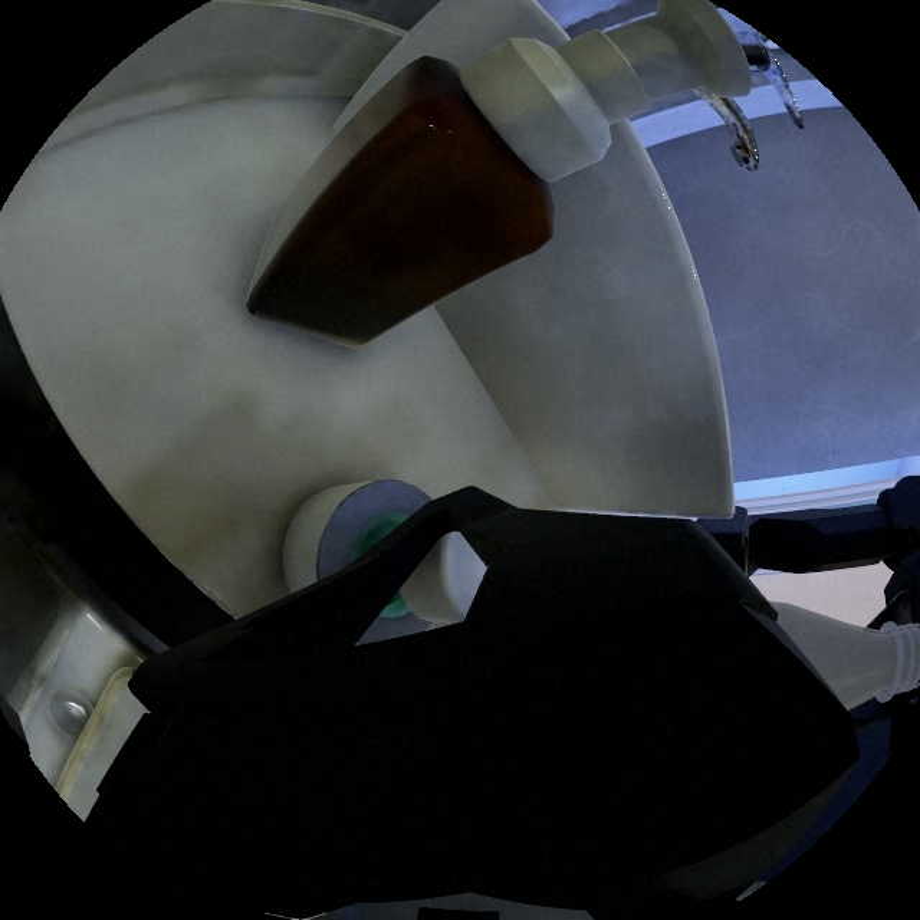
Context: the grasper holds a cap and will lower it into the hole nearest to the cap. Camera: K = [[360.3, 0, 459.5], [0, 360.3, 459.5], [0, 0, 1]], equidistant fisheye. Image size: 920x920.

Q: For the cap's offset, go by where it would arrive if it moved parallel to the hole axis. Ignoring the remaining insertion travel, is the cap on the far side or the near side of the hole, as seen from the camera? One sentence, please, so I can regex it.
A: It is on the near side.

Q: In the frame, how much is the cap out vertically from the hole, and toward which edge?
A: 1 mm, toward the top edge

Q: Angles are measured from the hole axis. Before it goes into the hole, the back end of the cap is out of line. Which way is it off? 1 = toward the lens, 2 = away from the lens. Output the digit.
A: 2

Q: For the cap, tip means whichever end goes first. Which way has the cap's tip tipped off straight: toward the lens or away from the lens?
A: Toward the lens, by 6.5°.

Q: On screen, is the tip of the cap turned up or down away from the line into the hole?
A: down
